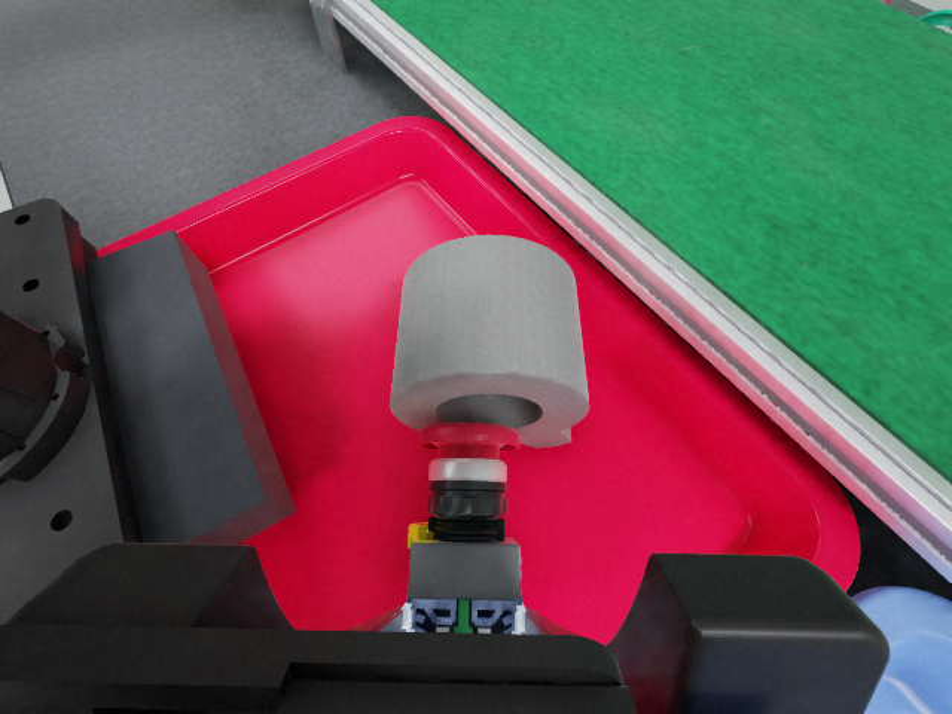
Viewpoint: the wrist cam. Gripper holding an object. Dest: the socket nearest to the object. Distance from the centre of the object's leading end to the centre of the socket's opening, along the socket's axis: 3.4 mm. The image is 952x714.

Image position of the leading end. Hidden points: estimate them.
(469, 426)

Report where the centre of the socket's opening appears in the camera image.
(488, 414)

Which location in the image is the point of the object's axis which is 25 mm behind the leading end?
(467, 494)

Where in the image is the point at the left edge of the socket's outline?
(435, 413)

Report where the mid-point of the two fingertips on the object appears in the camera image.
(460, 618)

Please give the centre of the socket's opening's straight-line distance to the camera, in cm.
16.8 cm

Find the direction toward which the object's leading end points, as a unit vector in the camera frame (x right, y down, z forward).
[0.02, -0.95, 0.31]

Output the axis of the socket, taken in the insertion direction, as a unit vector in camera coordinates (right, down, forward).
[0.01, -0.89, 0.46]

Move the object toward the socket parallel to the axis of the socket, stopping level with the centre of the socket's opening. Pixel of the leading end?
(469, 418)

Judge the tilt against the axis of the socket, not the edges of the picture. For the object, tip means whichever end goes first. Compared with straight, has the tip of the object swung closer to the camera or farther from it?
closer

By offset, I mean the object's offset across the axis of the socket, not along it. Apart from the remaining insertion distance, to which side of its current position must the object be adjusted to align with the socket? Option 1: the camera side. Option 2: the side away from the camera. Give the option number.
1

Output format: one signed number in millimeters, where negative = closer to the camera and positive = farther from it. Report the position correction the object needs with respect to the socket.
-4.6
